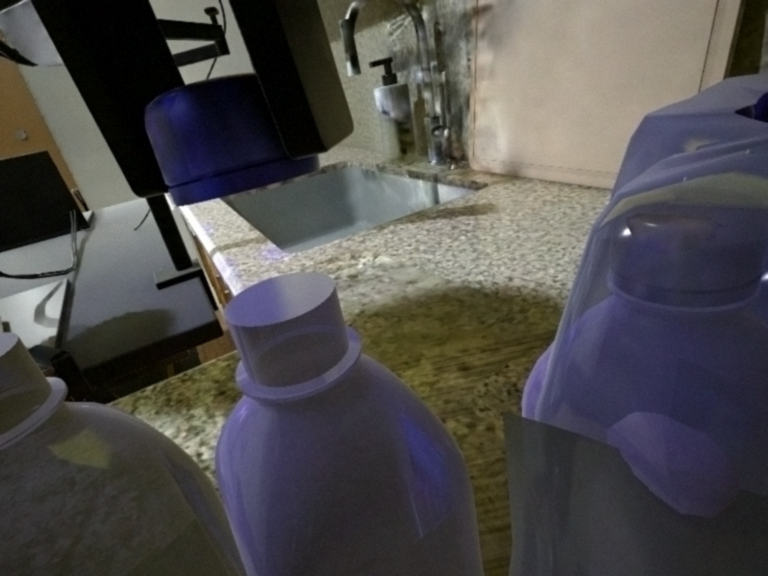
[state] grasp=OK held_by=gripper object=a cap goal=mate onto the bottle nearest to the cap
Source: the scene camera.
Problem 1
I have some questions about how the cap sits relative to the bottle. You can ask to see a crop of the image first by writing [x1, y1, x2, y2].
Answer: [40, 30, 410, 400]
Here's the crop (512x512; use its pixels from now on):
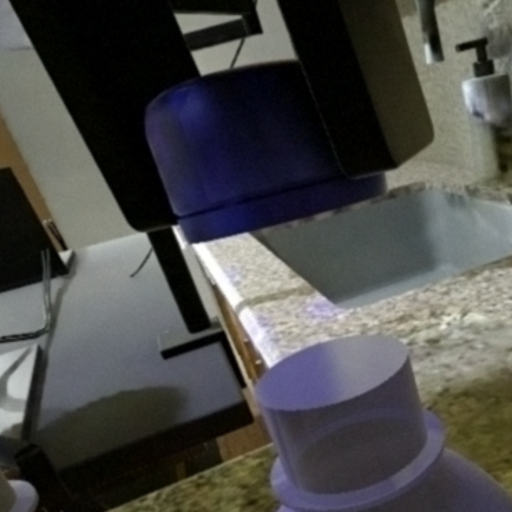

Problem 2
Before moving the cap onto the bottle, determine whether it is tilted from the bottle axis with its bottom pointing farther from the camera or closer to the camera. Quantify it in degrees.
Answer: 8° closer

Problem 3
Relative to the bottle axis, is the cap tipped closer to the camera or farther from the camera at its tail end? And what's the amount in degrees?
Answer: 8° farther

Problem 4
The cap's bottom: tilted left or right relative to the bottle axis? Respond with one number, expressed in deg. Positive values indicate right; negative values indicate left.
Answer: 1

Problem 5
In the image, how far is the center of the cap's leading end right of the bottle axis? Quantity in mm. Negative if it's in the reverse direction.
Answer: 1

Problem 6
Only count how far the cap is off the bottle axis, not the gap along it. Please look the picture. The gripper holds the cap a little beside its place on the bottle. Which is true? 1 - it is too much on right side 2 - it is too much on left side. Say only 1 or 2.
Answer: 1

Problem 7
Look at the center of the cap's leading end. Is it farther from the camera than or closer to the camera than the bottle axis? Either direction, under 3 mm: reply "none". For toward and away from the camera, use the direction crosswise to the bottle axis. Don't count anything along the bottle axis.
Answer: none

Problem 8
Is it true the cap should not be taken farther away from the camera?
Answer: Yes

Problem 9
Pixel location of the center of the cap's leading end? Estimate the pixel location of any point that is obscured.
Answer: (292, 216)

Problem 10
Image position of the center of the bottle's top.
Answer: (331, 367)

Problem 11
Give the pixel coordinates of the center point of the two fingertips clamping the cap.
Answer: (289, 190)

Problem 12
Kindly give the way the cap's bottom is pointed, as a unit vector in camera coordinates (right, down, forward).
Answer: [0.23, 0.92, 0.32]

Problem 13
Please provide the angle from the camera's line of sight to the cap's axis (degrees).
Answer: 88

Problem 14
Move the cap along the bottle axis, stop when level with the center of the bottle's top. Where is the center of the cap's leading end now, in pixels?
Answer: (337, 360)

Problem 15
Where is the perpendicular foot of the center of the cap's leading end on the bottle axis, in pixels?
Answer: (284, 221)
